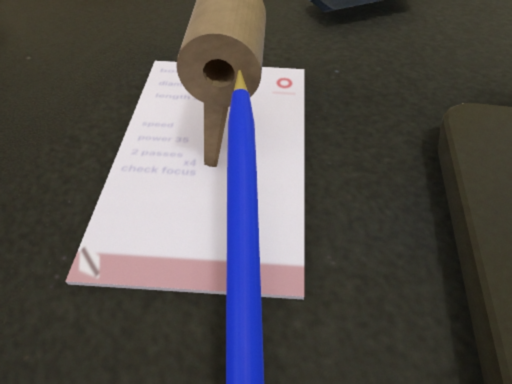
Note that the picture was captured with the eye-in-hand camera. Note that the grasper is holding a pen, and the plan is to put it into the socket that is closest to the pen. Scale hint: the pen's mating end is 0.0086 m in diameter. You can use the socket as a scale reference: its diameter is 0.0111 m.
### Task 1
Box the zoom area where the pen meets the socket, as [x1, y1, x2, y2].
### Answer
[170, 20, 300, 150]
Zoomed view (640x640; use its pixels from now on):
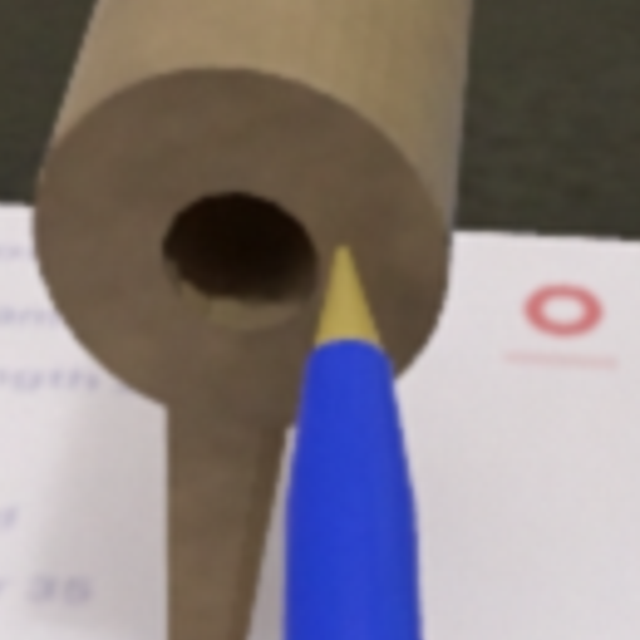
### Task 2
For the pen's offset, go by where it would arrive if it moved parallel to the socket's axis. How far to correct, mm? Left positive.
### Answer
7 mm
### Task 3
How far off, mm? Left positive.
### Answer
-7 mm
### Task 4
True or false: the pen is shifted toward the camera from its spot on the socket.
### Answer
True
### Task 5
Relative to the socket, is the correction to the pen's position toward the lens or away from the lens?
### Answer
Away from the lens
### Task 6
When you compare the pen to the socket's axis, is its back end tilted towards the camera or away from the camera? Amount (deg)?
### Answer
12° away
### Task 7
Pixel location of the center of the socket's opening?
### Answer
(240, 263)
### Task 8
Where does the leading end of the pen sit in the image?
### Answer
(342, 252)
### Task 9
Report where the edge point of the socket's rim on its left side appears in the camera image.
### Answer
(161, 246)
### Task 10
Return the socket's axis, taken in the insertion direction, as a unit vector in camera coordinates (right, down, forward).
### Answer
[0.06, -0.77, 0.63]
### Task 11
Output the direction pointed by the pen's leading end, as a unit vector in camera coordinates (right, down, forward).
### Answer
[-0.03, -0.90, 0.44]
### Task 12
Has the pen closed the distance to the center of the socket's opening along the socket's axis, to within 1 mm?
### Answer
yes
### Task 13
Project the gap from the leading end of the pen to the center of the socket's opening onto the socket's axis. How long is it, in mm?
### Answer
0 mm
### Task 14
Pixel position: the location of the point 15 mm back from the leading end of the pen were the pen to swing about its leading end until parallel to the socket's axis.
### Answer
(323, 385)
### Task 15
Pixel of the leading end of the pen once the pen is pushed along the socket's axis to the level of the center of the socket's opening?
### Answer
(343, 248)
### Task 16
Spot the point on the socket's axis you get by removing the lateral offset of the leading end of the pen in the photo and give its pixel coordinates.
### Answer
(239, 267)
